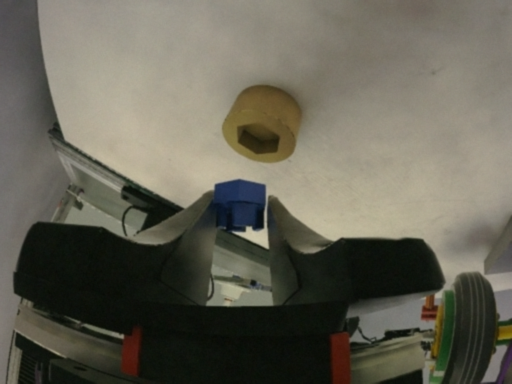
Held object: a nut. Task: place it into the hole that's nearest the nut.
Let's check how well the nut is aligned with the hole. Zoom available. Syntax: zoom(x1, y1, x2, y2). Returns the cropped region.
zoom(180, 80, 340, 240)
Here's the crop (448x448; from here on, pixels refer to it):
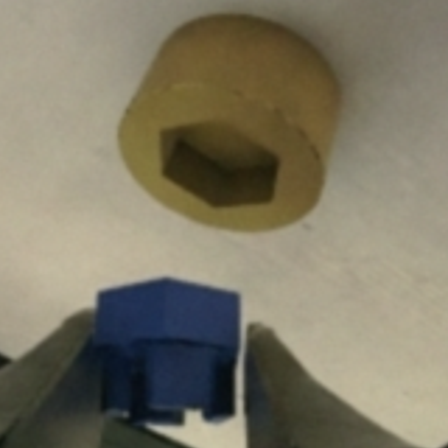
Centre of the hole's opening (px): (217, 167)
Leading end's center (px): (170, 304)
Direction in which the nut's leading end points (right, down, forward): [0.01, -0.95, 0.31]
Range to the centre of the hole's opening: 16.5 cm
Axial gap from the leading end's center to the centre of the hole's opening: 42 mm
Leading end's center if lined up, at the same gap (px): (165, 308)
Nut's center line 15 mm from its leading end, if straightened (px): (147, 366)
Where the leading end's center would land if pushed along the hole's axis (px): (222, 162)
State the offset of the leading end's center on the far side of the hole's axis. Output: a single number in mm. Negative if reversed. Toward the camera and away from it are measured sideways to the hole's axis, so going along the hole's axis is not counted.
-2
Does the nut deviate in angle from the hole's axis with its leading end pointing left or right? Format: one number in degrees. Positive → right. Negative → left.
-17.0
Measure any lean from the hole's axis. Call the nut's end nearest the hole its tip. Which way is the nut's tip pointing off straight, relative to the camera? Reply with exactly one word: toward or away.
toward
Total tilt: 18.5°
